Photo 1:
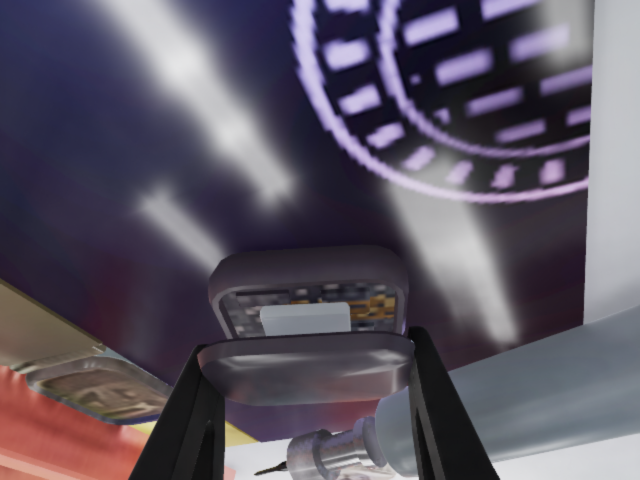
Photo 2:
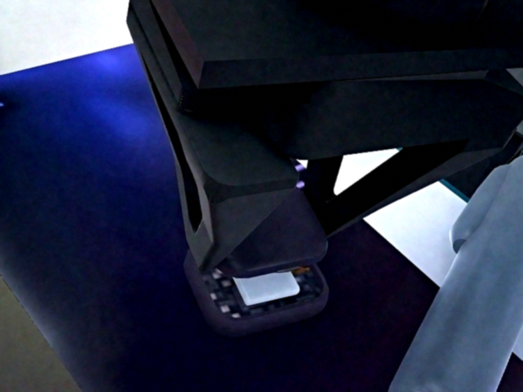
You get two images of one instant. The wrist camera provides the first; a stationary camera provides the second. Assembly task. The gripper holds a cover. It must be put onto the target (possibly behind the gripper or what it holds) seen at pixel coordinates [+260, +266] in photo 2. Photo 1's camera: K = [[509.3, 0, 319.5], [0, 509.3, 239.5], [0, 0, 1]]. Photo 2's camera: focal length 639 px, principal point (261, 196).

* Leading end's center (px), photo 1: (310, 364)
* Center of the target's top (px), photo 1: (308, 341)
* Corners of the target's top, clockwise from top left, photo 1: (257, 317), (350, 313), (352, 361), (273, 365)
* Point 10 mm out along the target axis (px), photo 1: (308, 382)
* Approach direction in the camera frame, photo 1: [-0.01, -0.78, 0.62]
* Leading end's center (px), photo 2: (259, 228)
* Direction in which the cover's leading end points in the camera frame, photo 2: [-0.26, 0.63, 0.73]
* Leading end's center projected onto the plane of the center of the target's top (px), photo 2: (253, 247)
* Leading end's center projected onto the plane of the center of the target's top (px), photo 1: (310, 323)
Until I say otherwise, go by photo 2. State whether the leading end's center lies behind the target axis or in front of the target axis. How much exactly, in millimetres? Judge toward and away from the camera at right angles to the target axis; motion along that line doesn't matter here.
Behind, 7.6 mm
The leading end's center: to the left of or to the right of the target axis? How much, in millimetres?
Left, 4.4 mm
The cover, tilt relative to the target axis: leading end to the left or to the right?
Left
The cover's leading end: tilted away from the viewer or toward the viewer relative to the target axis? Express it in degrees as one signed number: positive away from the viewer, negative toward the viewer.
5
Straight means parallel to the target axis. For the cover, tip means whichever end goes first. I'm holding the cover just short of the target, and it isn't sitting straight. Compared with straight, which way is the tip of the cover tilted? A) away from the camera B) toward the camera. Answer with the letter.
A
